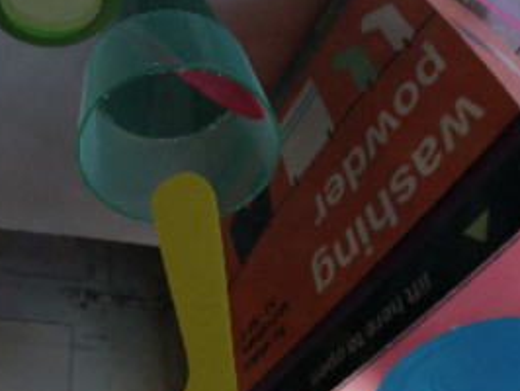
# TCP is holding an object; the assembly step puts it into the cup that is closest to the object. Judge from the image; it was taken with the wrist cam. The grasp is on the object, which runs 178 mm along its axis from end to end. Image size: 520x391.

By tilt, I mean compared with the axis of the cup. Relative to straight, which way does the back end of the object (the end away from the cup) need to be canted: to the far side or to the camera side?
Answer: Camera side

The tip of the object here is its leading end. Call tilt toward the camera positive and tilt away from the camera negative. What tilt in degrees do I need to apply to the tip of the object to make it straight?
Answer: -3.5°
